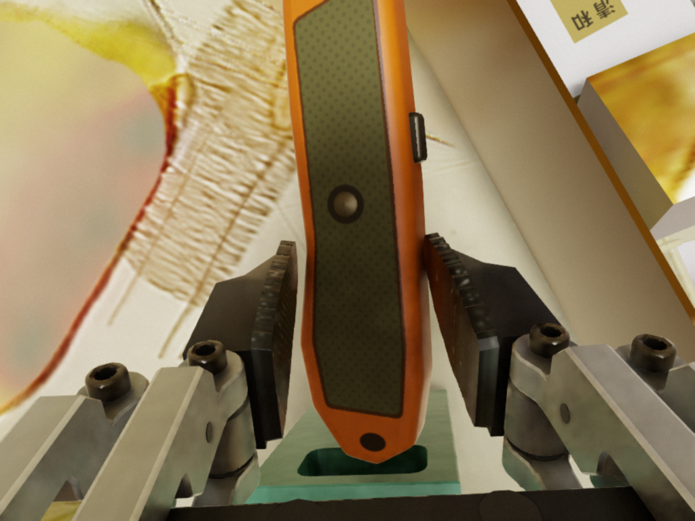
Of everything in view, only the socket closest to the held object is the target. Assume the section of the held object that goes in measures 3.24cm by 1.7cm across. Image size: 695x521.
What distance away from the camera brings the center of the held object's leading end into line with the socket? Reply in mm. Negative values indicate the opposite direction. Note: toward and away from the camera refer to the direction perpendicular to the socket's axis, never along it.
+9
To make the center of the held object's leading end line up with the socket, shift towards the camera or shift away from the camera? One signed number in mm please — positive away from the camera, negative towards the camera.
+9
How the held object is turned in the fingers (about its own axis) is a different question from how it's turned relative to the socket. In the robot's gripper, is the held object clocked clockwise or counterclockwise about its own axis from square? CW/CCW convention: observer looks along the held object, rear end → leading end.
clockwise
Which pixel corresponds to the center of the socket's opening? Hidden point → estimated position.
[363, 459]
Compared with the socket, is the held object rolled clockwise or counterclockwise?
clockwise
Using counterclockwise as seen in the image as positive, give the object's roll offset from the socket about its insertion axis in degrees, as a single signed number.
-13
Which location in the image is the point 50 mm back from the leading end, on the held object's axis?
[362, 276]
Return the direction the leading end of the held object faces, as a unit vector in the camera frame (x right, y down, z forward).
[0.08, 0.99, 0.15]
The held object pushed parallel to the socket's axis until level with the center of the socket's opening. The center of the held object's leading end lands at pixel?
[378, 470]
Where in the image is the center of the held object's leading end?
[376, 452]
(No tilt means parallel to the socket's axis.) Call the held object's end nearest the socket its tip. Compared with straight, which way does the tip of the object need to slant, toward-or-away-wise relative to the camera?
Toward the camera
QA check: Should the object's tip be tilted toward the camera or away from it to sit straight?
The tip should be tilted 9° toward the camera.
